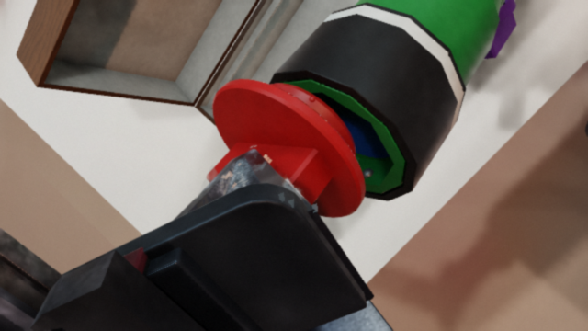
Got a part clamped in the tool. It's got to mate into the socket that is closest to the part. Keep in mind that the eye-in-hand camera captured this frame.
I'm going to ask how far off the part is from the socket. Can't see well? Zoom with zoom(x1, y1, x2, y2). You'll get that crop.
zoom(170, 0, 420, 250)
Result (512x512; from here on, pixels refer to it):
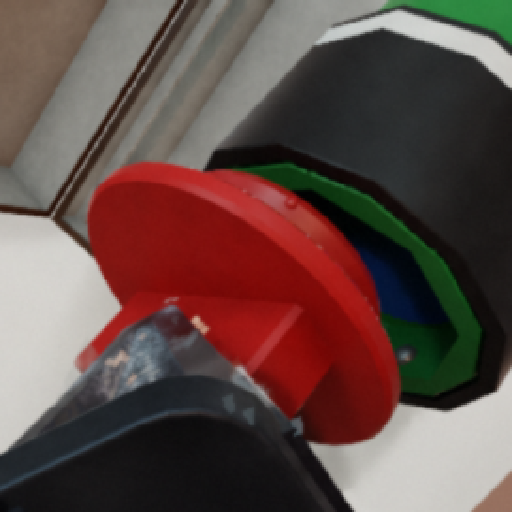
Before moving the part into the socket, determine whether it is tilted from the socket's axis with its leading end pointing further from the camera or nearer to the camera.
further
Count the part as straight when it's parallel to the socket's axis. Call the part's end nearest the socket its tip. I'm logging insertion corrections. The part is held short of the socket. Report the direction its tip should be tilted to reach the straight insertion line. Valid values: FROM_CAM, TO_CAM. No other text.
TO_CAM
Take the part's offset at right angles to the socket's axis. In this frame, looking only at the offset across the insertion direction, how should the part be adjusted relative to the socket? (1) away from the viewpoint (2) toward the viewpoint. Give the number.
1
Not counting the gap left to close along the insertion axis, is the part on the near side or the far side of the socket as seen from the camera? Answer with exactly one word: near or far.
near
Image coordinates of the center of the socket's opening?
(336,289)
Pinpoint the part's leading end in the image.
(277,266)
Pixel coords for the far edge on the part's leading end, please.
(244,312)
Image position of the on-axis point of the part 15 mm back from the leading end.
(224,329)
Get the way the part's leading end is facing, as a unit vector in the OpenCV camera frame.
[0.57, -0.70, 0.44]
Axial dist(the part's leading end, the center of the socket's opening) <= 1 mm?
no
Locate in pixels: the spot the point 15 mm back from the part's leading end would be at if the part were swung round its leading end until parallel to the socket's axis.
(223,330)
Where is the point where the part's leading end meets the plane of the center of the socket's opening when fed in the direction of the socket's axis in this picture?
(294,246)
